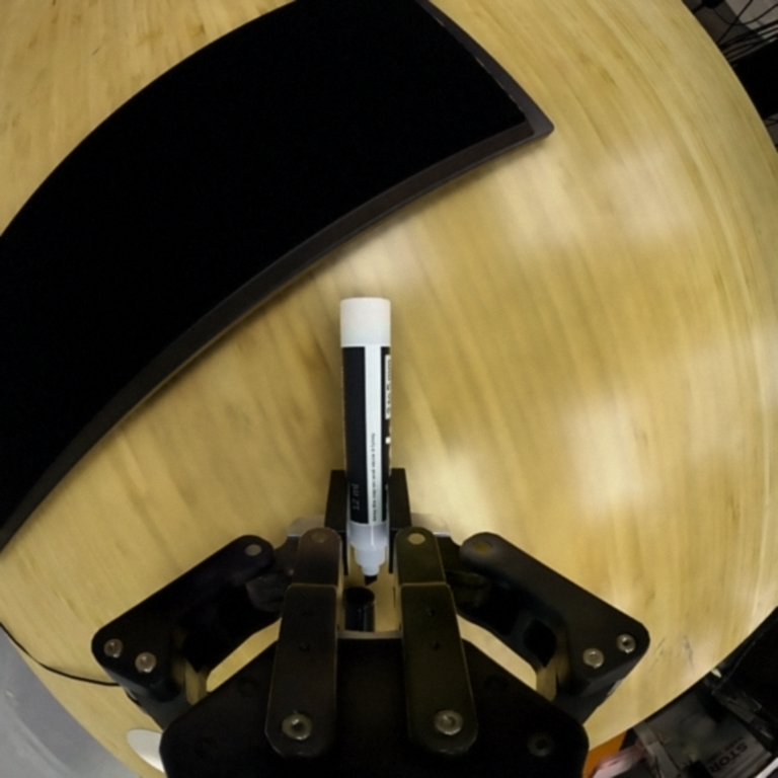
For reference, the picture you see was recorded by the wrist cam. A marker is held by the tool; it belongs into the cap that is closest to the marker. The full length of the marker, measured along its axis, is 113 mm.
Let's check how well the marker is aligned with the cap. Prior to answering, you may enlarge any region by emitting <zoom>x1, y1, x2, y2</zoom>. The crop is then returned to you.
<zoom>290, 490, 420, 620</zoom>
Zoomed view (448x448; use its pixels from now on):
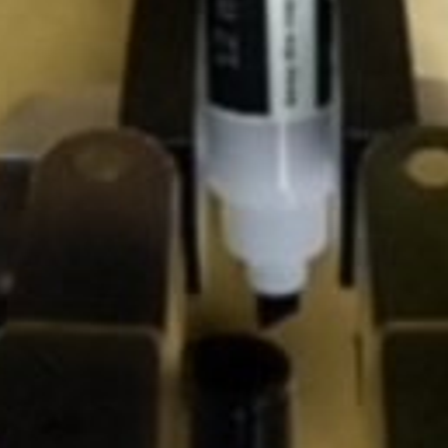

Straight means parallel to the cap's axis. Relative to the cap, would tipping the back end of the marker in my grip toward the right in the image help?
Yes

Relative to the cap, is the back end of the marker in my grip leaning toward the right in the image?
No

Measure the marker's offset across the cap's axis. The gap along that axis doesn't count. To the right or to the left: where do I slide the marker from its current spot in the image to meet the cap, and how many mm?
To the left, 4 mm

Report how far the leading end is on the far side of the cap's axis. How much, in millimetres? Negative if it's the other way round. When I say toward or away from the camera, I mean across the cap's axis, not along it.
-5

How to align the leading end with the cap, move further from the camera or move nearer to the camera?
Further

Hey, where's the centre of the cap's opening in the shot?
[234, 363]

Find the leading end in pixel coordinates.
[271, 326]

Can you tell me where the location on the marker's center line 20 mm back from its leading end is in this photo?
[266, 186]

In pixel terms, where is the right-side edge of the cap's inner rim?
[285, 367]

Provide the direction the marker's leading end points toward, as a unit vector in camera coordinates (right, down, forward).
[0.01, 1.00, 0.09]

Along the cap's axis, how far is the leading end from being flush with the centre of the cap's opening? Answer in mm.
10 mm

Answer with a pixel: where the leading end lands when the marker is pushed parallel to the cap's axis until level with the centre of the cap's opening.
[267, 389]
